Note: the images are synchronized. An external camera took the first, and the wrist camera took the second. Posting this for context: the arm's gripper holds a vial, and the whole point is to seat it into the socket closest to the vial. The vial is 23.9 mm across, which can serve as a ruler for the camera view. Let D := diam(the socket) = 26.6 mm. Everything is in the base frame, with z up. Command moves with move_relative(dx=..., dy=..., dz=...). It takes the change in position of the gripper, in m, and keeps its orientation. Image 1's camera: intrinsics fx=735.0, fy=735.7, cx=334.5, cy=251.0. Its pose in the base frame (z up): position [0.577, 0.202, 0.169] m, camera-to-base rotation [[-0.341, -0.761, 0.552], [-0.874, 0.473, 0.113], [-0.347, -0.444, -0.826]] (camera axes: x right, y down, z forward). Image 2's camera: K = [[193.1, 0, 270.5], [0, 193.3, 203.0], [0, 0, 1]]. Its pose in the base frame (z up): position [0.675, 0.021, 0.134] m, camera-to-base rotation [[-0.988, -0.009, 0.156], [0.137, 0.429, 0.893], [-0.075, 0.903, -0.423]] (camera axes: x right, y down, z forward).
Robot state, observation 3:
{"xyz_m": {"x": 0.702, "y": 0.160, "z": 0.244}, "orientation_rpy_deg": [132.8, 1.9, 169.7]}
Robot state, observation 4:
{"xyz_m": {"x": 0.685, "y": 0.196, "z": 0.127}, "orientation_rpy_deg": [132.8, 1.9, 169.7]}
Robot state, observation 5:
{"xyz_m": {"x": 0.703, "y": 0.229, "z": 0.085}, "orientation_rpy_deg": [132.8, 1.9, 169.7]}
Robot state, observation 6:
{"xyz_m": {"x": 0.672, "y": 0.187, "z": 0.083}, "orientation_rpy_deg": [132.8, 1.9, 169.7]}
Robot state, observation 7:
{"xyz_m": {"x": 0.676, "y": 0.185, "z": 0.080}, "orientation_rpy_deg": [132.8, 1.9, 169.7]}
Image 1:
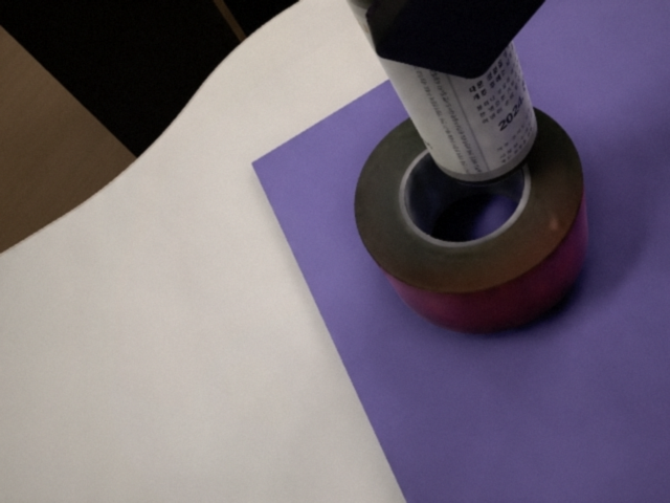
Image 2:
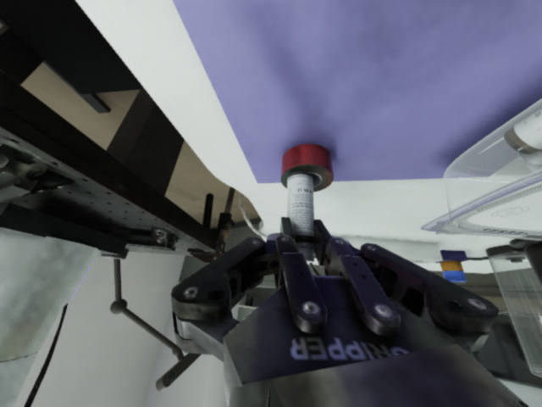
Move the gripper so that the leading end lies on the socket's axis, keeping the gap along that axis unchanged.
move_relative(dx=-0.007, dy=0.009, dz=0.000)
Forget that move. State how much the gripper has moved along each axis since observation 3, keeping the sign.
{"x": -0.026, "y": 0.025, "z": -0.164}
